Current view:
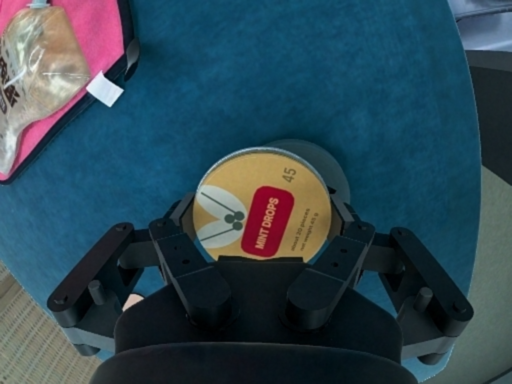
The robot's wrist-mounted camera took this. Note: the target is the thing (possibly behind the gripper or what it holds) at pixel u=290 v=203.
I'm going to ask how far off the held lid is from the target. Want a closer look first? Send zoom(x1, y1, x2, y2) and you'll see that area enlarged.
zoom(160, 60, 440, 340)
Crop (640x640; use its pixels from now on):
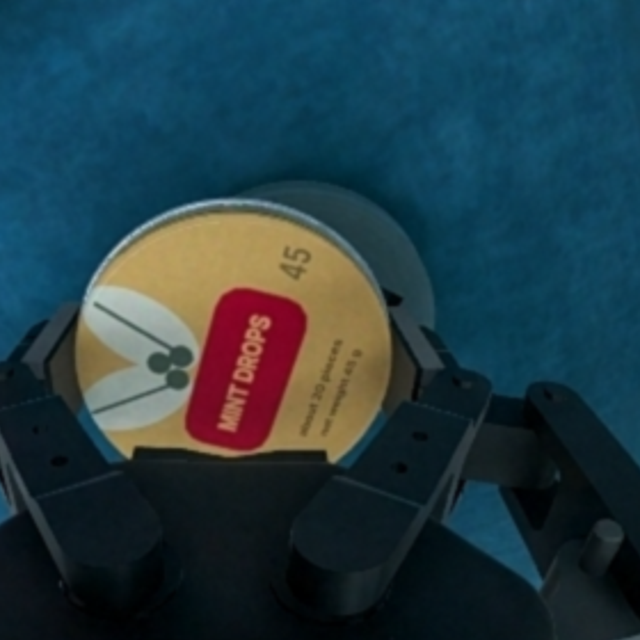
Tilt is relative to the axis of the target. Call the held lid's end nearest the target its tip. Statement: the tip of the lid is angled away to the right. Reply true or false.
false
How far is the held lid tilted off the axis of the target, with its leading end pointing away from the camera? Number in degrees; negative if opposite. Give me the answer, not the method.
+7
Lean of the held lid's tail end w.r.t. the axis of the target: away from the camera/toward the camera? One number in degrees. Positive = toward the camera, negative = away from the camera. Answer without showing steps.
+7
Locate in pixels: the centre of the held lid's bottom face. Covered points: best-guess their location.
[233, 355]
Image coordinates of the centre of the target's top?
[298, 328]
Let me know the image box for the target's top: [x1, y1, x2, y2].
[161, 194, 435, 433]
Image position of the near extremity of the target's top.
[310, 193]
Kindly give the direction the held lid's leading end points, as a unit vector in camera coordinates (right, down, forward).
[0.03, -0.36, 0.93]
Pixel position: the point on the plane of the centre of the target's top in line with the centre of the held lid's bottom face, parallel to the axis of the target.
[238, 324]
